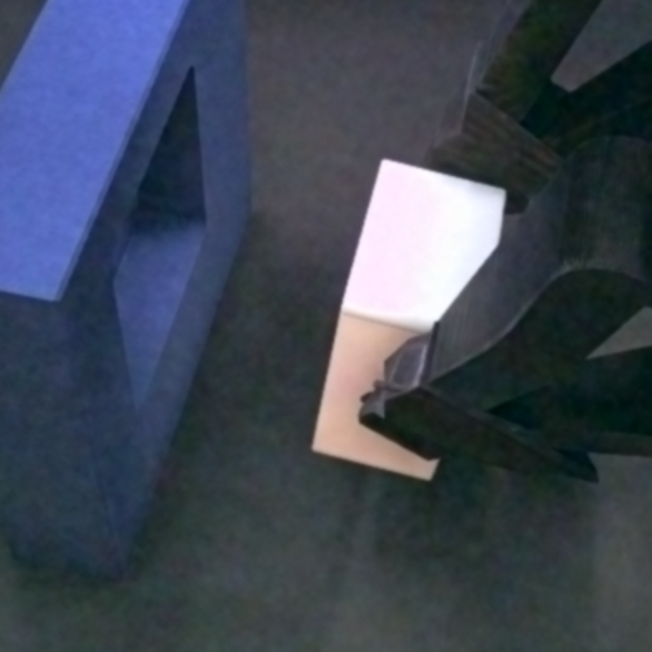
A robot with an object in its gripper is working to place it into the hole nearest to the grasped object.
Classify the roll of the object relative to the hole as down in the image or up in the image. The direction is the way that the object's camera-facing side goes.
Up
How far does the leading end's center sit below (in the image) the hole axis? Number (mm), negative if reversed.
+4.3
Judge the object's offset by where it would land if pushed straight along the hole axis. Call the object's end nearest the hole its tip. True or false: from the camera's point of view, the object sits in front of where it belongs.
False
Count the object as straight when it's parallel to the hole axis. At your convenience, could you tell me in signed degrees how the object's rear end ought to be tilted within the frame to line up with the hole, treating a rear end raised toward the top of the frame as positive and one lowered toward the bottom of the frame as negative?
+3°
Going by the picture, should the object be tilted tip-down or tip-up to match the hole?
tip-down
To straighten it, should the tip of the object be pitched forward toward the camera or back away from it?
The tip should be pitched back away from the camera.
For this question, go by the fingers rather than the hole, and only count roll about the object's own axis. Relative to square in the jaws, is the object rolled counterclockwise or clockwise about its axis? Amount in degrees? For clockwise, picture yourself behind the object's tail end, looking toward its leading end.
Clockwise, 9°
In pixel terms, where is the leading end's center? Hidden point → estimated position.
(346, 304)
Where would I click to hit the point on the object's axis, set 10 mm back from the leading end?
(404, 318)
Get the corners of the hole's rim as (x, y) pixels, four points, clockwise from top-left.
(193, 55), (207, 228), (137, 420), (108, 260)
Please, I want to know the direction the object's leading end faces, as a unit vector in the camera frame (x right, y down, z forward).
[-0.97, -0.24, 0.02]
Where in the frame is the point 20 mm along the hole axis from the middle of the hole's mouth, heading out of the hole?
(283, 265)
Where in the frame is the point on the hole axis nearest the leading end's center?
(346, 277)
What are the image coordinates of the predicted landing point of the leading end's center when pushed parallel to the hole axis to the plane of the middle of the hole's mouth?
(170, 269)
